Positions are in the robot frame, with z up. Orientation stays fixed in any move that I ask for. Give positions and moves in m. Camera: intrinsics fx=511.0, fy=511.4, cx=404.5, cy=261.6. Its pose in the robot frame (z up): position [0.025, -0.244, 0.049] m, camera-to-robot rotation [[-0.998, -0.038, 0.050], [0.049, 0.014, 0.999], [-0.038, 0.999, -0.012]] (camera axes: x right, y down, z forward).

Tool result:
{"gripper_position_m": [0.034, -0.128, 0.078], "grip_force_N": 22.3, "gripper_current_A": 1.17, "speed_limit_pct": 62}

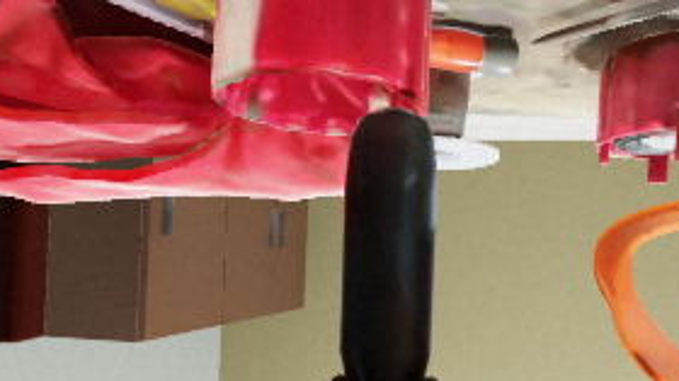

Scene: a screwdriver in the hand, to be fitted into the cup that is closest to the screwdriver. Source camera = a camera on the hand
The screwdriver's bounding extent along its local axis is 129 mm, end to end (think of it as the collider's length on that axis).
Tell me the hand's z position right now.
0.078
